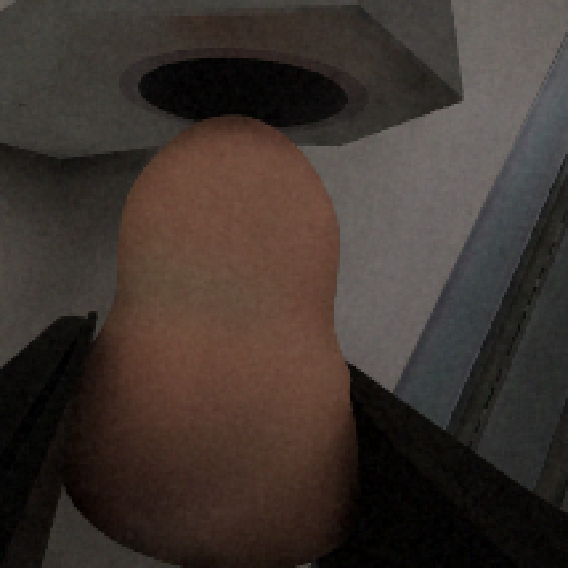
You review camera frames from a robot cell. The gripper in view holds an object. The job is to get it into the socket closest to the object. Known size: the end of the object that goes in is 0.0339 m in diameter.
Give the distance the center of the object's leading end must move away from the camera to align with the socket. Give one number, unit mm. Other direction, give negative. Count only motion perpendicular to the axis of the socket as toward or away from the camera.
1.8
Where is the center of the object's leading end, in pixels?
(237, 116)
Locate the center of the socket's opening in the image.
(241, 99)
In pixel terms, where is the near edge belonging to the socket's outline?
(243, 58)
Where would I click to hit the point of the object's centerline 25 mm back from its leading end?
(226, 272)
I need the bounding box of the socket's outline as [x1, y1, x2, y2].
[137, 57, 346, 128]
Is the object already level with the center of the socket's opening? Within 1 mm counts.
no
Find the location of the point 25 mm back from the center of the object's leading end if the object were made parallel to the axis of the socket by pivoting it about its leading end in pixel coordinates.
(227, 272)
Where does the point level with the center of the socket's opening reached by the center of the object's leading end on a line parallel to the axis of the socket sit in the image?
(238, 95)
